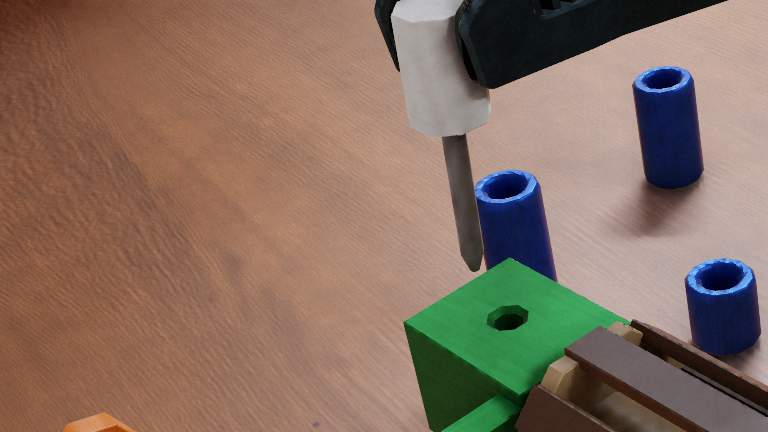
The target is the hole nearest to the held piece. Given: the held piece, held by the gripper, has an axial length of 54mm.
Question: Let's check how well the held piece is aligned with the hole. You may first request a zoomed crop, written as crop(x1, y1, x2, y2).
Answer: crop(370, 140, 660, 430)
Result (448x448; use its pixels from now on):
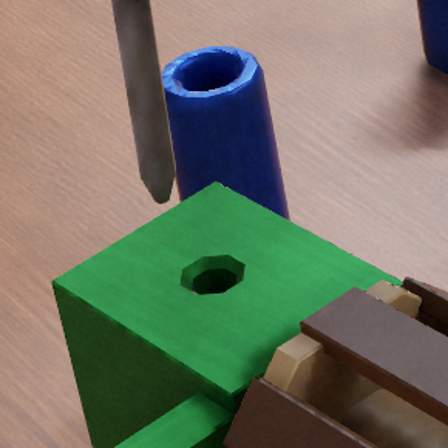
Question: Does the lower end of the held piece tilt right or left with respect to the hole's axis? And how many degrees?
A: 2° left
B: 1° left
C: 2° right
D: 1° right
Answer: A
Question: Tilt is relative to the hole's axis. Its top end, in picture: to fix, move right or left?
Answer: left
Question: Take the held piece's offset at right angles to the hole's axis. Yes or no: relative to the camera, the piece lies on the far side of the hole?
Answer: No
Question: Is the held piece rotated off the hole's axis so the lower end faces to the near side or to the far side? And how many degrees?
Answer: near side, 2°
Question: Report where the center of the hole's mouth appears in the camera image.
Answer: x=212, y=274
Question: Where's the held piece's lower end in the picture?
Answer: x=162, y=201
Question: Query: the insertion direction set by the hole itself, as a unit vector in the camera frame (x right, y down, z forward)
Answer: [0.20, 0.83, 0.51]
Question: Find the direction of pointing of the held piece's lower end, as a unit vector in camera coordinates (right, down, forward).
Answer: [0.16, 0.86, 0.48]
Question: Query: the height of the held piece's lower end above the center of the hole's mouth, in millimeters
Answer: 13.2 mm
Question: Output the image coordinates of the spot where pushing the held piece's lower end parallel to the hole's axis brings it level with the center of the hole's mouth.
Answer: x=181, y=287
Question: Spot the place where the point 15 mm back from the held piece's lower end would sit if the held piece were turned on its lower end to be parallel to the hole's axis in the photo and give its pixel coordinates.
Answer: x=140, y=98
